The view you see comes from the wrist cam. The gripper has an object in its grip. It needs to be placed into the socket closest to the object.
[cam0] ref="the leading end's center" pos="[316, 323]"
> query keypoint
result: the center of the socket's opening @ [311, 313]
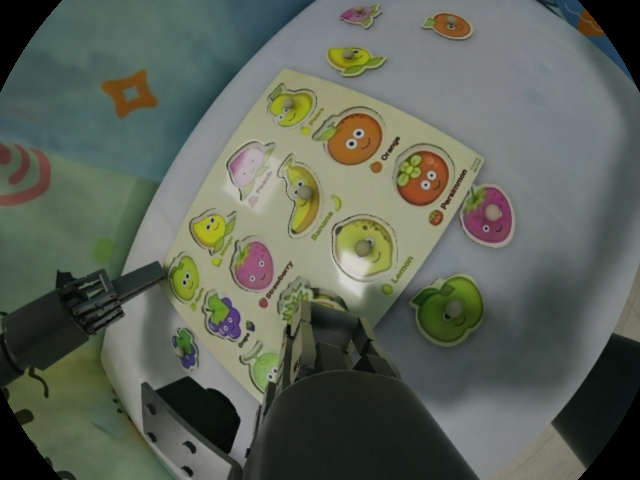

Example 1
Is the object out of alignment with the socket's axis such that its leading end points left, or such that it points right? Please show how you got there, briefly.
Leading end at [316, 323]
10 mm back along its center line: [310, 326]
If it were straight, that would be at [311, 327]
The difference has a component of 1.1 px left
At about 1.26 px/mm, that's 1.1 / 1.26 = 0.9 mm
Its tail end leans asin(0.9 / 10) = 5° that way, so its leading end points right
Answer: right

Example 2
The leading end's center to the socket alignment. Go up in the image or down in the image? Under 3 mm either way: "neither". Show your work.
Leading end at [316, 323], socket at [311, 313]
Gap along the axis ≈ 5.4 mm
Pushed straight in, it lands at [318, 322]
Its miss has a component of 8.4 px down in the image
Scale that way ≈ 1.18 px/mm
Offset = 8.4 / 1.18 = 7.1 mm
Answer: up

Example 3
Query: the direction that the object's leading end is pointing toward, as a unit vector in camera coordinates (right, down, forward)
[0.40, 0.12, 0.91]

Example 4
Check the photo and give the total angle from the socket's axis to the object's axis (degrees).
5 deg
